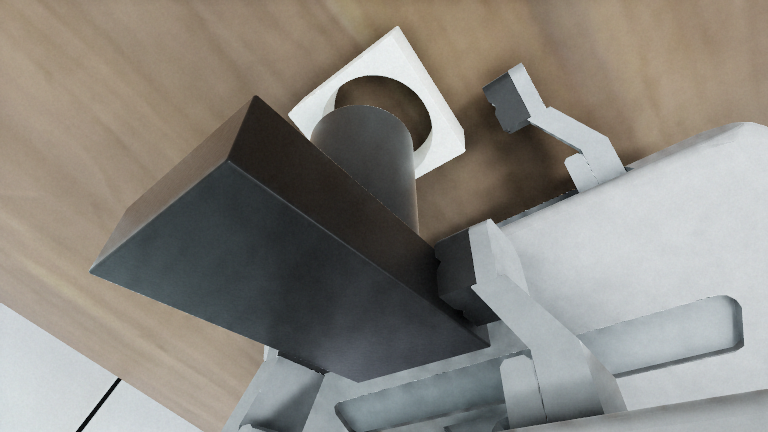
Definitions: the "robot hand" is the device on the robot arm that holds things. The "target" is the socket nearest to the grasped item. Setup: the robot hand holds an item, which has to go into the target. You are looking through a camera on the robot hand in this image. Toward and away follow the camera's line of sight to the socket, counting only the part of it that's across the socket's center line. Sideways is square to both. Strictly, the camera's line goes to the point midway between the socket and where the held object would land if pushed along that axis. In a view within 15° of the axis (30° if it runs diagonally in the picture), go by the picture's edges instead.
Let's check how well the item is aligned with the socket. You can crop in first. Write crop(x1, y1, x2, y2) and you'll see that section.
crop(80, 0, 440, 360)
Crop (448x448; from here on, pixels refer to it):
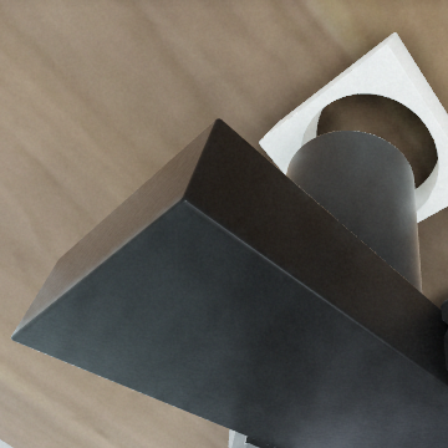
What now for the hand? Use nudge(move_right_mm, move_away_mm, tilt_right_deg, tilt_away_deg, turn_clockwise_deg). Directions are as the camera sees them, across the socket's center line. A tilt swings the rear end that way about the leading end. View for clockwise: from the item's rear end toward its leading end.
nudge(2.4, -3.6, -12, -10, 0)
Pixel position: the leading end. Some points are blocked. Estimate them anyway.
(350, 185)
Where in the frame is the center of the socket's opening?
(368, 165)
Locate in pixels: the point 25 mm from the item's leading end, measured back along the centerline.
(346, 249)
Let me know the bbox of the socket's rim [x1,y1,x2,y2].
[300, 94, 438, 226]
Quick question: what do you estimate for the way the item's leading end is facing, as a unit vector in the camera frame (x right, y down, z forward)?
[0.01, -0.75, 0.66]
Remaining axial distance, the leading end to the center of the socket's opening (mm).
9.3 mm
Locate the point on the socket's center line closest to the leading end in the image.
(363, 178)
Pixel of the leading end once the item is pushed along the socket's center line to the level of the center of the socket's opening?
(356, 172)
